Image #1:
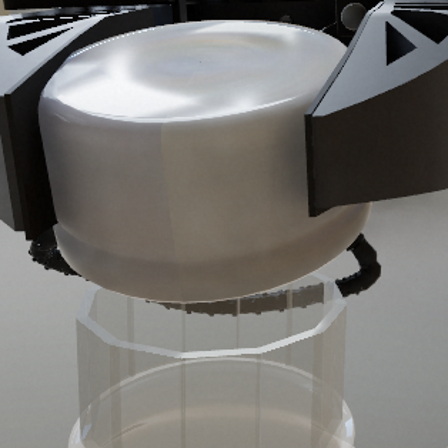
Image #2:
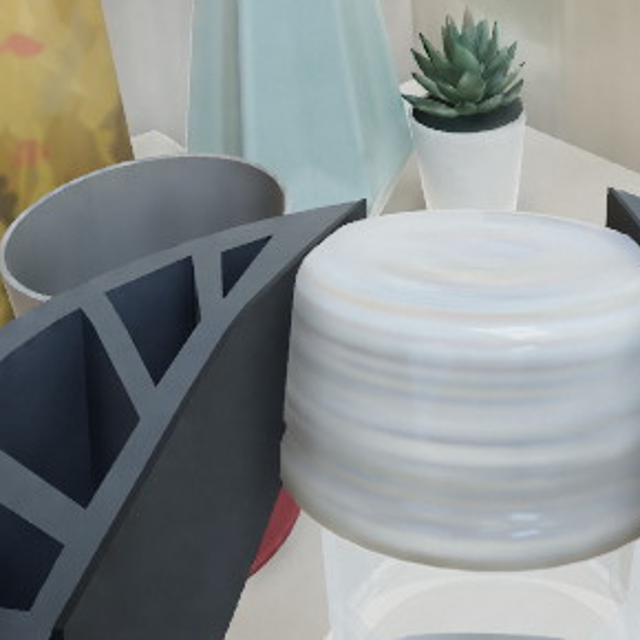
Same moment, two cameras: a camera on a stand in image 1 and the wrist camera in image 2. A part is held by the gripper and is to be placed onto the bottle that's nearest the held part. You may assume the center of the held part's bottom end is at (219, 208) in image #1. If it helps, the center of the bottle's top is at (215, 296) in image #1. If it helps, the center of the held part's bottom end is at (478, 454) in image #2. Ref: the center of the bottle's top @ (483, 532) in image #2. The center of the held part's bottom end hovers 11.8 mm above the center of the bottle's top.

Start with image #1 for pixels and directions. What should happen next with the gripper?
Tilt the part's top 6 degrees right and 15 degrees to the far side, pivoting on its lower end. Shift the part 1.9 mm to the near side. Then slide it straight on.
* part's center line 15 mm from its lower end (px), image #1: (206, 105)
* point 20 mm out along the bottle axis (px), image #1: (216, 151)
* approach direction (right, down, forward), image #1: [-0.04, 0.98, 0.19]
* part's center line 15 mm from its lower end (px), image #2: (481, 307)
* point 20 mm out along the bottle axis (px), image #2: (475, 374)
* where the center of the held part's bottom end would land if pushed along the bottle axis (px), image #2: (483, 547)
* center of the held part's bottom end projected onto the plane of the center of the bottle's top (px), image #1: (218, 291)
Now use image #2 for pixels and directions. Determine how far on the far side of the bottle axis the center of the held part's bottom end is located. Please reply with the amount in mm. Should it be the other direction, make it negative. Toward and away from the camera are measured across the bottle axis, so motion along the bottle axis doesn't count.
-1.9
